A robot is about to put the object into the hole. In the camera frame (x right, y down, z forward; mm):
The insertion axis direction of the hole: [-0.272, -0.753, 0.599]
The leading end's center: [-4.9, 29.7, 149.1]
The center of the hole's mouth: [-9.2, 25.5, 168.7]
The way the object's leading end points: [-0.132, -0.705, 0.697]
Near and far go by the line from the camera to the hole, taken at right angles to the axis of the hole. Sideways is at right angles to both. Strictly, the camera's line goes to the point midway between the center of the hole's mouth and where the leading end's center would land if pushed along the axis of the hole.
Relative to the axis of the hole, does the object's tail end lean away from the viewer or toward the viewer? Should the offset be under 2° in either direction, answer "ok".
Toward

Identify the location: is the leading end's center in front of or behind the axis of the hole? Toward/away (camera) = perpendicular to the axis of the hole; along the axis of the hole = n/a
In front

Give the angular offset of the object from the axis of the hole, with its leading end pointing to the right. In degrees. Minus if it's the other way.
7
